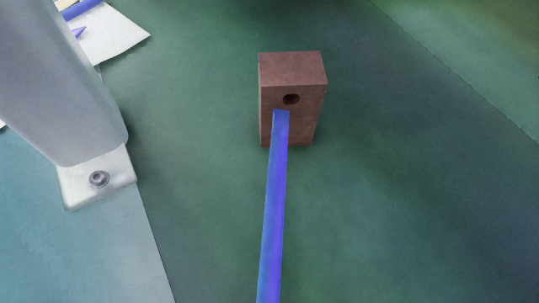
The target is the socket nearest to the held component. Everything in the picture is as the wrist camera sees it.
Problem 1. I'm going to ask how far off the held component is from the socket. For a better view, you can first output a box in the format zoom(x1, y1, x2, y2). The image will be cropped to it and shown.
zoom(230, 80, 330, 180)
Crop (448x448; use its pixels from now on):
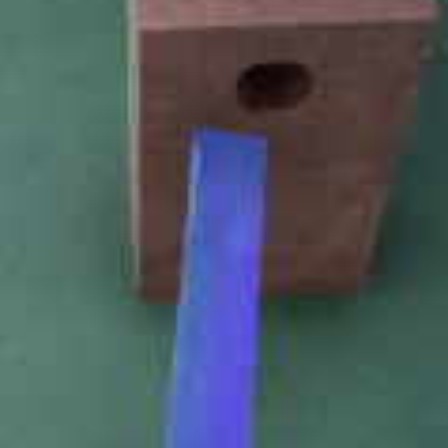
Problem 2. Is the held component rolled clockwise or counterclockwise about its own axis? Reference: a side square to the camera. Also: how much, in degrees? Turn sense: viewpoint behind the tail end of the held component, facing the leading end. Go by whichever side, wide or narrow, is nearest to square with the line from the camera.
clockwise, 8°
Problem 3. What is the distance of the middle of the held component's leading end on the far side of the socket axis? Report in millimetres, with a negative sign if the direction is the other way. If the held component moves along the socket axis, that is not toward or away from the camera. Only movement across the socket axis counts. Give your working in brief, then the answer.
Leading end at [230, 134], socket at [273, 87]
Gap along the axis ≈ 7.0 mm
Pushed straight in, it lands at [224, 88]
Its miss has a component of 5.7 px towards the camera
Scale that way ≈ 5.55 px/mm
Offset = 5.7 / 5.55 = 1.0 mm
=> -1.0
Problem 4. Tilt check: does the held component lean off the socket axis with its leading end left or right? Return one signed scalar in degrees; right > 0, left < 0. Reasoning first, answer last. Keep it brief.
Leading end at [230, 134]
30 mm back along its center line: [214, 358]
If it were straight, that would be at [257, 359]
The difference has a component of 42.2 px left
At about 9.6 px/mm, that's 42.2 / 9.6 = 4.4 mm
Its tail end leans asin(4.4 / 30) = 8° that way, so its leading end points right
=> +8
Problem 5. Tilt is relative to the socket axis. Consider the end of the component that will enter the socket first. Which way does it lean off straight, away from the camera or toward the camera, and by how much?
Away from the camera, 2°
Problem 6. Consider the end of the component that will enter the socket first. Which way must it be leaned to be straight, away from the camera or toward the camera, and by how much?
Toward the camera, 2°
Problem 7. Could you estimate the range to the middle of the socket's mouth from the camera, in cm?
15.7 cm
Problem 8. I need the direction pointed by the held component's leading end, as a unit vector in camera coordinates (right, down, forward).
[0.08, -0.85, 0.52]
